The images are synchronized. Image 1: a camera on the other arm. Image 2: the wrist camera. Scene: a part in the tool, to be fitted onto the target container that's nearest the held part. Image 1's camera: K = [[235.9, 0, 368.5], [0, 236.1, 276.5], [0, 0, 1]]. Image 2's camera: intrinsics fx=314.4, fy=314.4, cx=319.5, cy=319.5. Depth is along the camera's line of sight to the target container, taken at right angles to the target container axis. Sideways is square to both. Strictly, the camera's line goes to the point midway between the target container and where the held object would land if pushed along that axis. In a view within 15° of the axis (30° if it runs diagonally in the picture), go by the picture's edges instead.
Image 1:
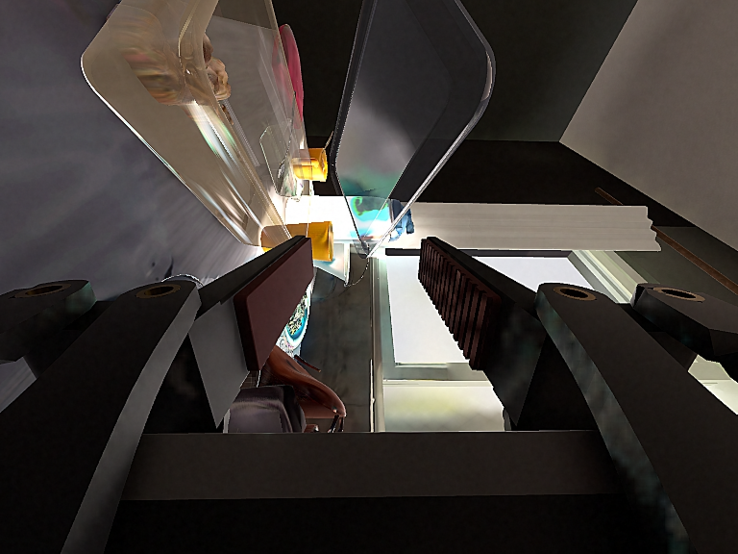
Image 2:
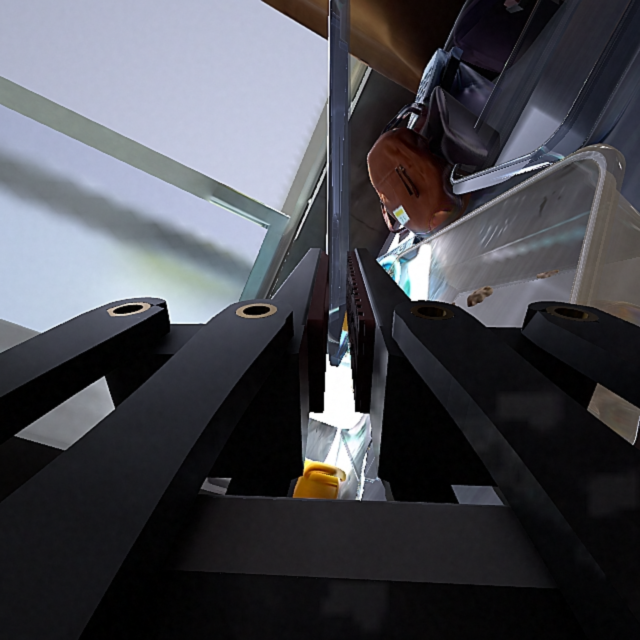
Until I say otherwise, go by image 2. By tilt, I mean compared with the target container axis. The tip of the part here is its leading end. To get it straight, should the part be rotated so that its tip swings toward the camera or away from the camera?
Away from the camera
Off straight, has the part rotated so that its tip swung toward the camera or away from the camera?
Toward the camera
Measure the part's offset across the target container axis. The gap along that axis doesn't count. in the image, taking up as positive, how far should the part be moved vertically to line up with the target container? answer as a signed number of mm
-17 mm
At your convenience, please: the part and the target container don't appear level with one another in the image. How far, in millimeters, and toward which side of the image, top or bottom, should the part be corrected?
Toward the bottom, 17 mm
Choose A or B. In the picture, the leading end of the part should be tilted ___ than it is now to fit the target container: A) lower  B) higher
A
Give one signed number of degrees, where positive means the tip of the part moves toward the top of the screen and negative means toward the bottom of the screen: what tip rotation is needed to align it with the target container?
-25
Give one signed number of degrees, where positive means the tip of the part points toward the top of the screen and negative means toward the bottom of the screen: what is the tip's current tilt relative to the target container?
25
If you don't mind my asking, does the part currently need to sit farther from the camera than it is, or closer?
farther
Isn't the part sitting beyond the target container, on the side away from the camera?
No
